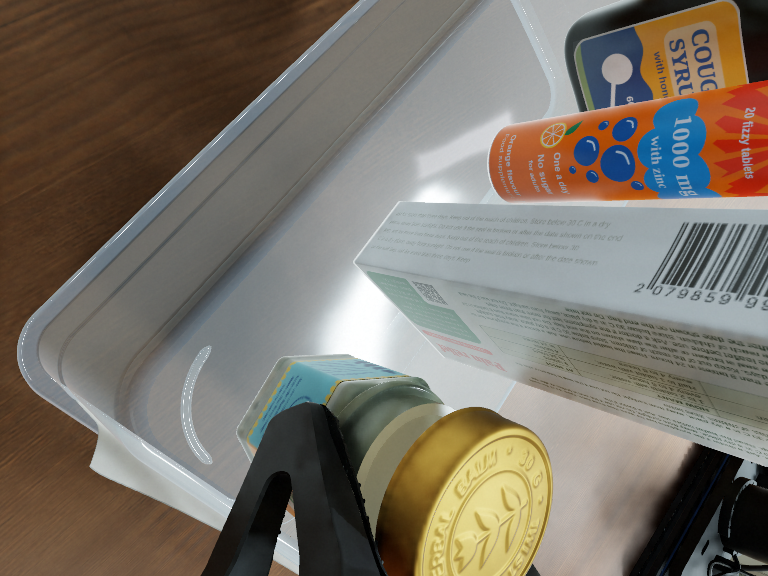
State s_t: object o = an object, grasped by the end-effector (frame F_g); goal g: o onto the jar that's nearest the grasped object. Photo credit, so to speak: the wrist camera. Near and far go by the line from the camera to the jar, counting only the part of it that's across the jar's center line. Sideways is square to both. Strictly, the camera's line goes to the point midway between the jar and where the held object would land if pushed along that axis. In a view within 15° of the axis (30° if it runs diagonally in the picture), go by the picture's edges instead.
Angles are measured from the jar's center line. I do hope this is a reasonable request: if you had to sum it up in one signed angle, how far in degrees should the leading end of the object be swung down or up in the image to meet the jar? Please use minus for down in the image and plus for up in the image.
-2°

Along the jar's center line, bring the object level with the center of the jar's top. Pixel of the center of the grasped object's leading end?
(420, 485)

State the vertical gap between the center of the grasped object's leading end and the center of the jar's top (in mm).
9.8 mm

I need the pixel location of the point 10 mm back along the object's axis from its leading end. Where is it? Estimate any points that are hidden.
(491, 527)

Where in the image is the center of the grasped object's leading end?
(452, 503)

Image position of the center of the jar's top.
(420, 485)

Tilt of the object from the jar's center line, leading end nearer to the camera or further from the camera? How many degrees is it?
Nearer, 3°

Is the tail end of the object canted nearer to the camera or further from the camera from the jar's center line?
Further
